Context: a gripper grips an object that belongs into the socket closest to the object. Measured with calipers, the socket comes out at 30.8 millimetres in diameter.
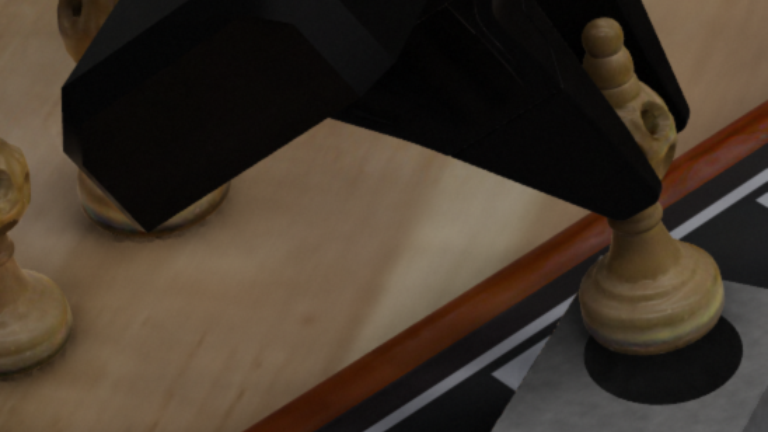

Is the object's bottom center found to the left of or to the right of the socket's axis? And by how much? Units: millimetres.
0.9 mm left
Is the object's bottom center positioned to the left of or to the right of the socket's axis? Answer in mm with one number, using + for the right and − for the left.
-0.9
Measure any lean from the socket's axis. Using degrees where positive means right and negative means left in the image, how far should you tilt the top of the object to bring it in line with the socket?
6°
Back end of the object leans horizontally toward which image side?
Left
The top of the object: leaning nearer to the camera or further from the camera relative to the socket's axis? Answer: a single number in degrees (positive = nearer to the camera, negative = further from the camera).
-5
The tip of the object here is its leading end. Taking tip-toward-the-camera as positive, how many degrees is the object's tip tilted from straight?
5 degrees
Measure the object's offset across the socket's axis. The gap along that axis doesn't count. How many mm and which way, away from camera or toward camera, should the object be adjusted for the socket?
8.0 mm toward the camera.
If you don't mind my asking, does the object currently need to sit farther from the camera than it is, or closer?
closer
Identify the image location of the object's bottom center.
(655,315)
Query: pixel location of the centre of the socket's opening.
(663,352)
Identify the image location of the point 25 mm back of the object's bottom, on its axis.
(634,210)
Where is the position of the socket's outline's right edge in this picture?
(742,346)
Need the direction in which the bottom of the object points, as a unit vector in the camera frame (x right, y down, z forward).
[0.22, 0.82, 0.52]
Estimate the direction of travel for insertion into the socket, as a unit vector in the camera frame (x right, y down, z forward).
[0.12, 0.78, 0.61]
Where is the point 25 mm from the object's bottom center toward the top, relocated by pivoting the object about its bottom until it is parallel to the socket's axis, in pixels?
(647,215)
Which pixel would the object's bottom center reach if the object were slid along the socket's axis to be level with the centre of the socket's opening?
(656,326)
